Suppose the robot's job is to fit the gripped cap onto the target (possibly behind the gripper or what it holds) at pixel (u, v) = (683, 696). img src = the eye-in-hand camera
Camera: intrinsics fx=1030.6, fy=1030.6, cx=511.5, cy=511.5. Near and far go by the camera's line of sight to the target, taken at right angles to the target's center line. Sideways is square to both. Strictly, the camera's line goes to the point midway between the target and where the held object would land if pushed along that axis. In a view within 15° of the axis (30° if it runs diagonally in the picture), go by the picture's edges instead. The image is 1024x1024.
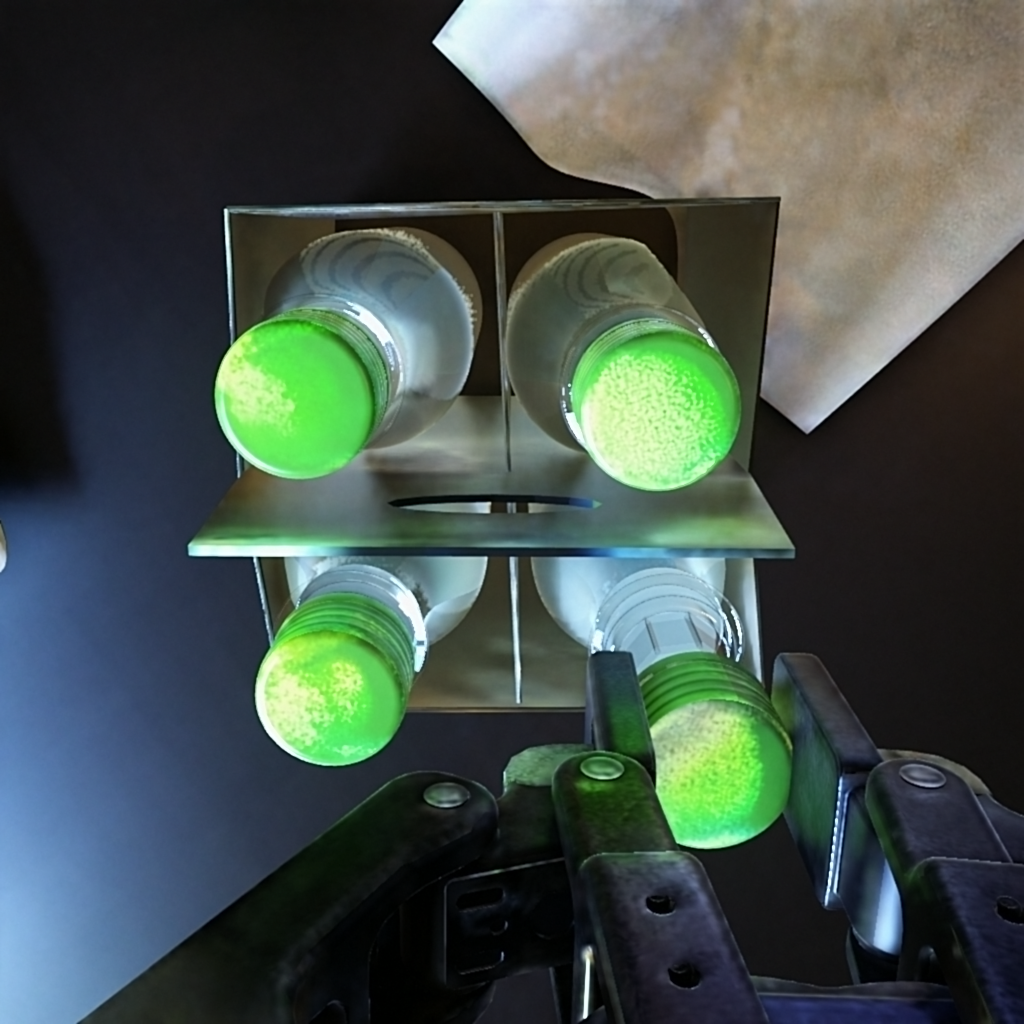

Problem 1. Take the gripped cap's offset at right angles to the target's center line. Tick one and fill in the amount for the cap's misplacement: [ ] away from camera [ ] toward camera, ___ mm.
Away from camera, 2 mm
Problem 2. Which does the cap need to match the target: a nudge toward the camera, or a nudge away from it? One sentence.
It needs a nudge toward the camera.
